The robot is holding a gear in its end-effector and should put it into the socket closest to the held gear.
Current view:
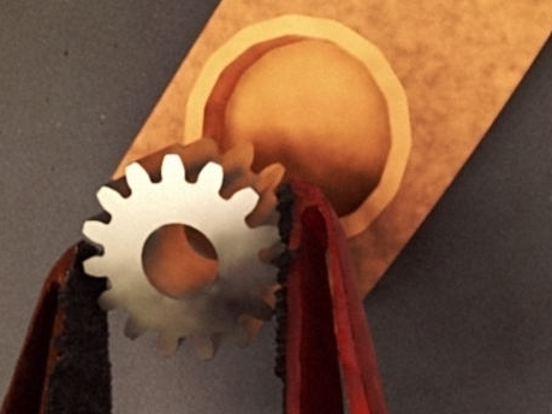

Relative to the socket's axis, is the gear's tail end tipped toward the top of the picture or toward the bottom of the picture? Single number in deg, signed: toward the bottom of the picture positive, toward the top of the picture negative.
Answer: 8

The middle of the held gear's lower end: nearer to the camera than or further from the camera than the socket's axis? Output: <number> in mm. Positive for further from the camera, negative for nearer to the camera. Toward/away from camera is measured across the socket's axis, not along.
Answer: 18.0

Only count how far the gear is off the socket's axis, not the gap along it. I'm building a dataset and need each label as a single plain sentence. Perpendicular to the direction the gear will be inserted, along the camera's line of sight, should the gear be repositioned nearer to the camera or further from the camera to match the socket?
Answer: It should be repositioned nearer to the camera.

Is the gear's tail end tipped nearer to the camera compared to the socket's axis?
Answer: yes
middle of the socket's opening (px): (292, 133)
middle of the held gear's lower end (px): (216, 228)
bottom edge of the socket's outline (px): (316, 230)
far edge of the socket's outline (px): (203, 156)
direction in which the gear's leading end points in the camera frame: [0.31, -0.12, 0.94]
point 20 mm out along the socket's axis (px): (267, 134)
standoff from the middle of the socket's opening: 16.4 mm
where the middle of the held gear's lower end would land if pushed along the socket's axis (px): (240, 218)
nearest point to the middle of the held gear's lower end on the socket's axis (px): (272, 134)
